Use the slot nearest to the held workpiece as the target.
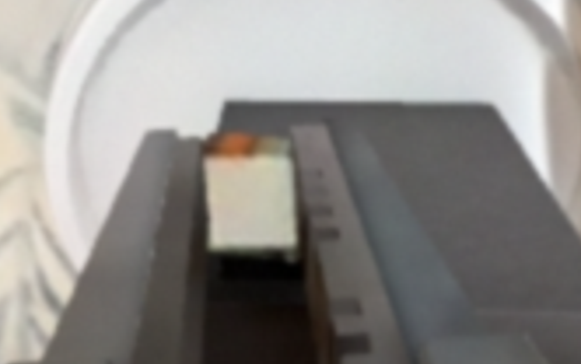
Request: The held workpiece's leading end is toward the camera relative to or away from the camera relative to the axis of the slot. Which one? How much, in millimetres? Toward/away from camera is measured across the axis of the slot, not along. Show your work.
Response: Leading end at [254, 246], slot at [268, 268]
Gap along the axis ≈ 3.7 mm
Pushed straight in, it lands at [255, 270]
Its miss has a component of 2.1 px toward the camera
Scale that way ≈ 4.63 px/mm
Offset = 2.1 / 4.63 = 0.5 mm
Answer: toward, 0.5 mm
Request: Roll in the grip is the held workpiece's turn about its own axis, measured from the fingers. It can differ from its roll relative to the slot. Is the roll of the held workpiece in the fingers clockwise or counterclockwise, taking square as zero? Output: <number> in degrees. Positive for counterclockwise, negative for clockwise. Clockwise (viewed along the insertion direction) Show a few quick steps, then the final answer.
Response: Across its leading end, its midline runs from [209, 240] to [301, 252]
Square in the fingers, that would run from [207, 247] to [301, 245]
So it's rolled about 16° clockwise
Answer: -16
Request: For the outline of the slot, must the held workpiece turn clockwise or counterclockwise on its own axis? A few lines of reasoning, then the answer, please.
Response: Across its leading end, its midline runs from [209, 240] to [301, 252]
Matched to the slot, that would run from [207, 245] to [302, 248]
So it's rolled about 10° clockwise
Answer: counterclockwise
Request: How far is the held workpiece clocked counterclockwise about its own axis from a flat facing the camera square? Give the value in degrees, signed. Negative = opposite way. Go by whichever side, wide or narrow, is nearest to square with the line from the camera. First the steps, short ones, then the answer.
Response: Across its leading end, its midline runs from [209, 240] to [301, 252]
Square to the camera, that would run from [207, 246] to [301, 246]
So it's rolled about 14° clockwise
Answer: -14
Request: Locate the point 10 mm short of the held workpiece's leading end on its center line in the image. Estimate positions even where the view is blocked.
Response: [254, 175]
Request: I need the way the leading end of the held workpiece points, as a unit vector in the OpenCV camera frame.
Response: [0.01, 0.88, 0.48]
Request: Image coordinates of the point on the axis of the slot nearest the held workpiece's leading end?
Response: [268, 244]
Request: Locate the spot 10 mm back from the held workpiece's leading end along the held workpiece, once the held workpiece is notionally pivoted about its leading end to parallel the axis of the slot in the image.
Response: [253, 175]
